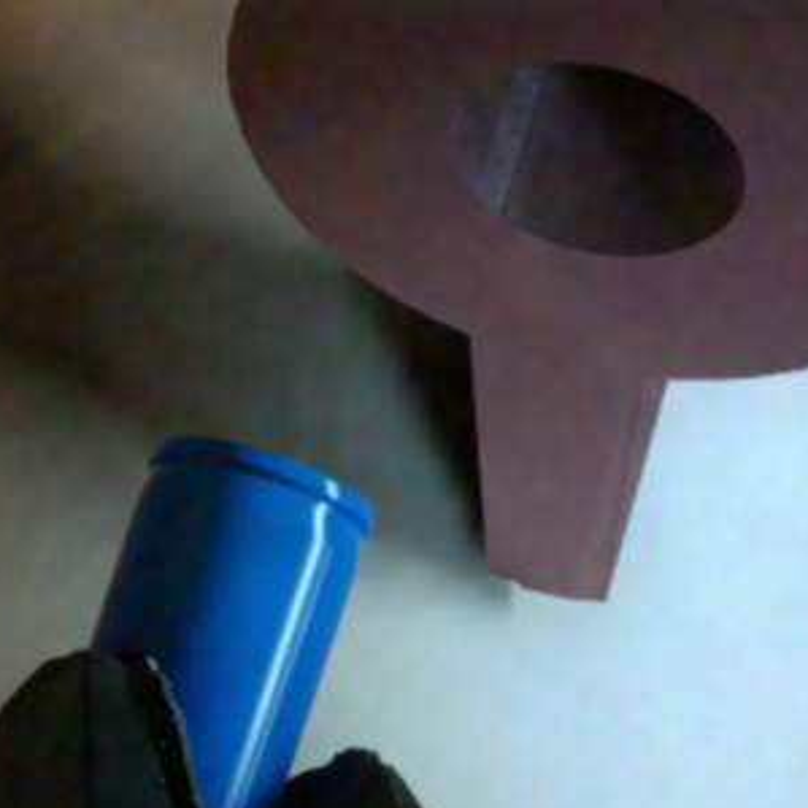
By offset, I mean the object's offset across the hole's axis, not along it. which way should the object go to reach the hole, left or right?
right
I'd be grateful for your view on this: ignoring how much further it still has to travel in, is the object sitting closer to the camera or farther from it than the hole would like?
farther
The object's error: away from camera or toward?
Away from the camera.
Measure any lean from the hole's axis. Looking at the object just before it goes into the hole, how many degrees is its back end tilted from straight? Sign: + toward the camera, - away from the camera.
-10°
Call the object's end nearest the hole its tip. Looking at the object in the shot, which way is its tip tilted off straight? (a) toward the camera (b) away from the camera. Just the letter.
a
